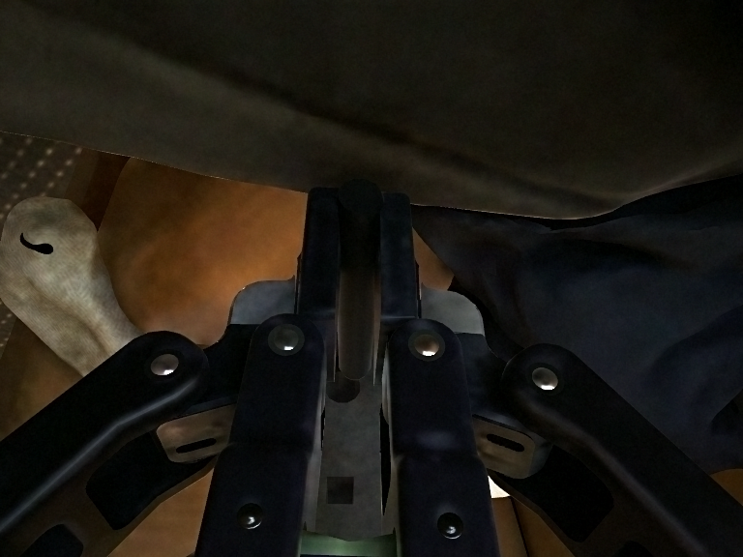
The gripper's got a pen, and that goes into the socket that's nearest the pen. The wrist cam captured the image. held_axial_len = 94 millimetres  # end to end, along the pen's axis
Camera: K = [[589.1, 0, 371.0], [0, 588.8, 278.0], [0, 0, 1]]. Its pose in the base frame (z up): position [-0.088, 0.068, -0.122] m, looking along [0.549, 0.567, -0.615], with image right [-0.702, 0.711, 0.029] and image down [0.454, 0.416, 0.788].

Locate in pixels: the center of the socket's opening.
[342, 386]
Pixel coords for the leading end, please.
[354, 368]
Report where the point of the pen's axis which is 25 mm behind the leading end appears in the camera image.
[355, 337]
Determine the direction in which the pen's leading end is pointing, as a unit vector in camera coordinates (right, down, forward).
[-0.04, 0.51, 0.86]
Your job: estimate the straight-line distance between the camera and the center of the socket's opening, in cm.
21.1 cm
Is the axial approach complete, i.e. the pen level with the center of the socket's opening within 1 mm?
no
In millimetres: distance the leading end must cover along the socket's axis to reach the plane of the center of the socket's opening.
8.9 mm
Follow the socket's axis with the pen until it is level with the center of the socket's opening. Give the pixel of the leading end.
[354, 380]
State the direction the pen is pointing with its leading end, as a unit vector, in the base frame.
[0.73, 0.67, -0.13]
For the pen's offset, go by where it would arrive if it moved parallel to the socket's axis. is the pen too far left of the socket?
no
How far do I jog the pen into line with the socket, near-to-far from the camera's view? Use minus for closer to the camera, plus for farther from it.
-2.5 mm
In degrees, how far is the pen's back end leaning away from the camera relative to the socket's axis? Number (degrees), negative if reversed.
-7
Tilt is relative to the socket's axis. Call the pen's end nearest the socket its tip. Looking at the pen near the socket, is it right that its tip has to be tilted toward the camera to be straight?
Yes
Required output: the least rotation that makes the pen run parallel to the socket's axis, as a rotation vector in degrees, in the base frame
[5, -5, -1]
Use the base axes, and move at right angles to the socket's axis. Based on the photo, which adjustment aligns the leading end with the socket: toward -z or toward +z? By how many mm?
2.4 mm +z
